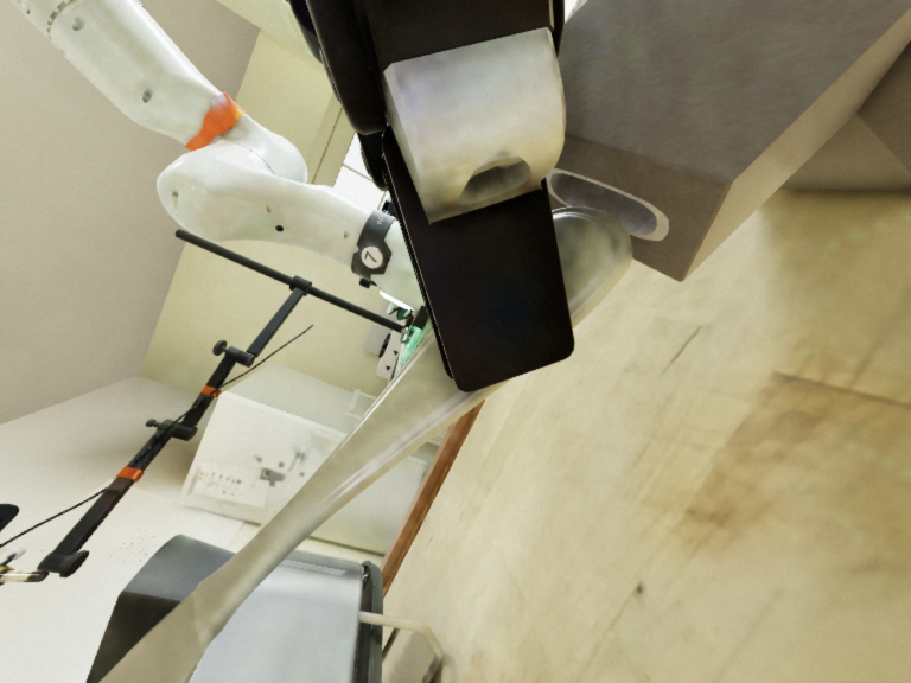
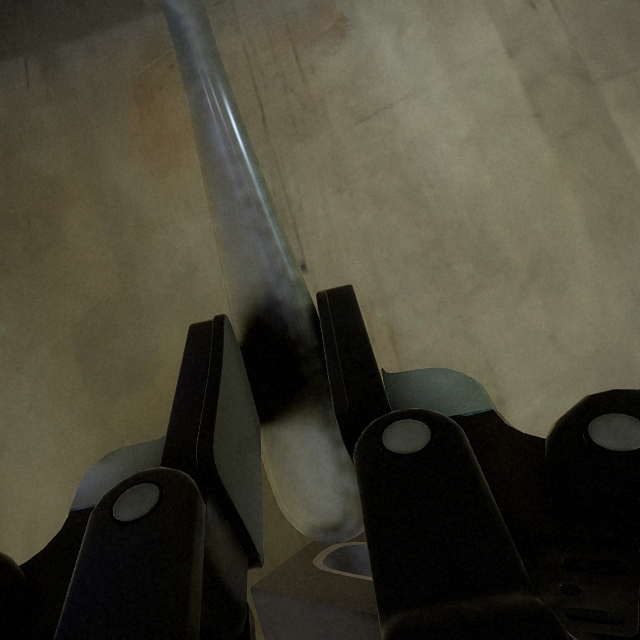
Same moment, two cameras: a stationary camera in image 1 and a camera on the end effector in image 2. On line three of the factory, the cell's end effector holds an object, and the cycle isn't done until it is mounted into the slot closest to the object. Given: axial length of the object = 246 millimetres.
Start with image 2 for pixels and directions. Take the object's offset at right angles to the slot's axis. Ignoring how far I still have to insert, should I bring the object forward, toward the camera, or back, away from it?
I should bring it forward.

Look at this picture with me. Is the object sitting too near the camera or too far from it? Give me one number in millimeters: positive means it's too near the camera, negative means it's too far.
-1.4 mm

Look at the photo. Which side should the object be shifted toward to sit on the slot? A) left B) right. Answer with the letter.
B

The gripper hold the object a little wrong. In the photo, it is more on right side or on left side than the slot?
Left side
